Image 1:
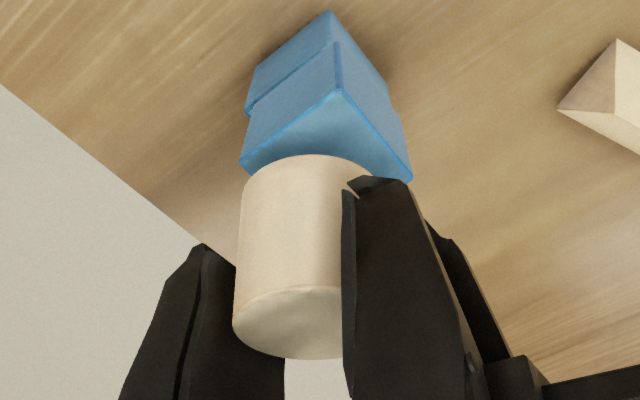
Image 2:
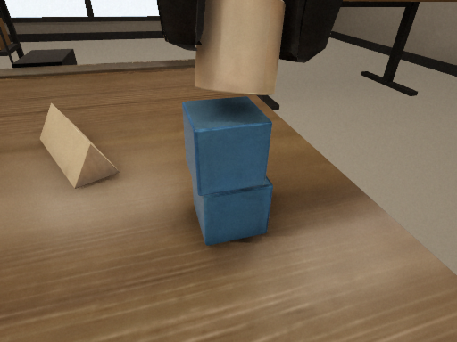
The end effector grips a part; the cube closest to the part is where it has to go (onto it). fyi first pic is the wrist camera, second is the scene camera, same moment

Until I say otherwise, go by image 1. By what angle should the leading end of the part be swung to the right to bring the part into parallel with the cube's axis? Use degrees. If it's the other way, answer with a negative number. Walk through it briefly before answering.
Leading end at (312, 200)
20 mm back along its center line: (314, 284)
If it were straight, that would be at (309, 267)
The difference has a component of 5.0 px to the right
At about 5.45 px/mm, that's 5.0 / 5.45 = 0.9 mm
Its back end leans asin(0.9 / 20) = 3° that way, so its leading end points to the left
=> 3

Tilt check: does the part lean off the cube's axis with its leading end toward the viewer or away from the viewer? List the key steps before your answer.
Leading end at (312, 200)
20 mm back along its center line: (314, 284)
If it were straight, that would be at (309, 267)
The difference has a component of 19.1 px away from the viewer
At about 3.88 px/mm, that's 19.1 / 3.88 = 4.9 mm
Its back end leans asin(4.9 / 20) = 14° that way, so its leading end points toward the viewer
=> Toward

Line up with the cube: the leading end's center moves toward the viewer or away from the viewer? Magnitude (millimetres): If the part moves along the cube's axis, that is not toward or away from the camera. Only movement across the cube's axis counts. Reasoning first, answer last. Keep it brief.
Image 1: leading end at (312, 200), cube at (326, 171)
Image 2: leading end at (234, 90), cube at (224, 110)
Let g be the gap along the axis, d the offset away from image 1's camera, and s the offset to the right in image 1
s ≈ -3.0 mm
In image 1 it looks 6.2 mm out along the axis: 0.56 g + 0.83 d + 0.02 s = 6.2
In image 2 it looks 7.5 mm out along the axis: 0.92 g + 0.35 d + 0.15 s = 7.5
Solving: g = 7.8 mm, d = 2.3 mm
=> Toward, 2.3 mm
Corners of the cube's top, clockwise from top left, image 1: (234, 162), (340, 86), (417, 179), (315, 240)
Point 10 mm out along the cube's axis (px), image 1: (326, 198)
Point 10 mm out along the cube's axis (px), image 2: (224, 84)
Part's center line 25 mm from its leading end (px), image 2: (241, 14)
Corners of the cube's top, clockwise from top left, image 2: (180, 100), (247, 95), (274, 122), (193, 131)
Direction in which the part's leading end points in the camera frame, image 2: [-0.08, 0.94, 0.34]
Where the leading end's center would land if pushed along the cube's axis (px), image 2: (233, 110)
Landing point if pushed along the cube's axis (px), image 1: (313, 180)
